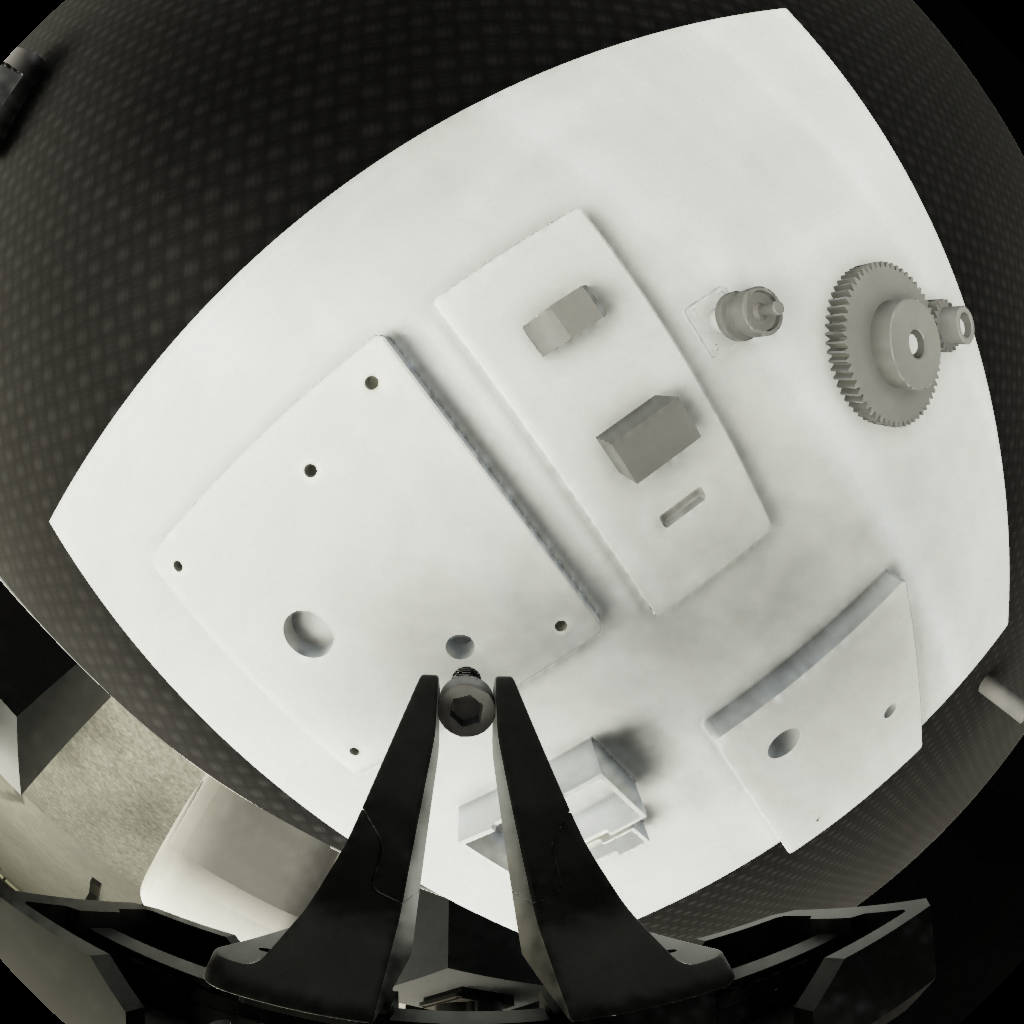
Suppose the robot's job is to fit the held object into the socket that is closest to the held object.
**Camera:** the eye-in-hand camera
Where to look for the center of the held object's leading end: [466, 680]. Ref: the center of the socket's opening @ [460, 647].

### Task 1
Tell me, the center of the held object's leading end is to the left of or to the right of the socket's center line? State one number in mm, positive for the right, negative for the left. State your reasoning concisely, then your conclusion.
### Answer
Leading end at [466, 680], socket at [460, 647]
Gap along the axis ≈ 17.4 mm
Pushed straight in, it lands at [467, 648]
Its miss has a component of 6.7 px to the right
Scale that way ≈ 3.22 px/mm
Offset = 6.7 / 3.22 = 2.1 mm
Final answer: +2.1
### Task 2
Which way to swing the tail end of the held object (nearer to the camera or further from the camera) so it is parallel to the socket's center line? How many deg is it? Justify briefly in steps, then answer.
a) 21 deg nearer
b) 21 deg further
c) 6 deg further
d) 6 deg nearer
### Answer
If it were straight, the held object would be seen about 35° from end-on
It's seen about 14° from end-on
Its tail end leans 35 - 14 = 21° nearer to the camera, so its leading end points further from the camera
Final answer: b
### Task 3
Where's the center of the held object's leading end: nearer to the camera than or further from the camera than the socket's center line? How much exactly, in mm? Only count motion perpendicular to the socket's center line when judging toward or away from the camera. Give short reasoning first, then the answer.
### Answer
Leading end at [466, 680], socket at [460, 647]
Gap along the axis ≈ 17.4 mm
Pushed straight in, it lands at [467, 648]
Its miss has a component of 0.7 px further from the camera
Scale that way ≈ 2.71 px/mm
Offset = 0.7 / 2.71 = 0.3 mm
Final answer: 0.3 mm further
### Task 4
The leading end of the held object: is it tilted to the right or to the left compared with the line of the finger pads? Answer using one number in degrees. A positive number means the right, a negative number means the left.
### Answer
0
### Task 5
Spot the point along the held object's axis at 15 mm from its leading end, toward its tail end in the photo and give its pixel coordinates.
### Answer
[466, 695]
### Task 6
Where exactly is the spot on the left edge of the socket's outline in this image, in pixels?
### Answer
[446, 646]
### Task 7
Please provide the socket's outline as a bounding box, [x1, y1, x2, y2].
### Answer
[446, 635, 474, 659]
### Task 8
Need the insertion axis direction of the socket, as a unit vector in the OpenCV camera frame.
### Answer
[-0.07, -0.26, 0.96]
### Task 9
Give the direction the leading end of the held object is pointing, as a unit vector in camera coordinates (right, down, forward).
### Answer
[-0.10, 0.11, 0.99]
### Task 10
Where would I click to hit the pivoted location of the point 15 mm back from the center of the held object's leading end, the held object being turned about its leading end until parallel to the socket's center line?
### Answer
[465, 714]
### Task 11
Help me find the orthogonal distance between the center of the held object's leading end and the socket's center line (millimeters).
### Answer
2.1
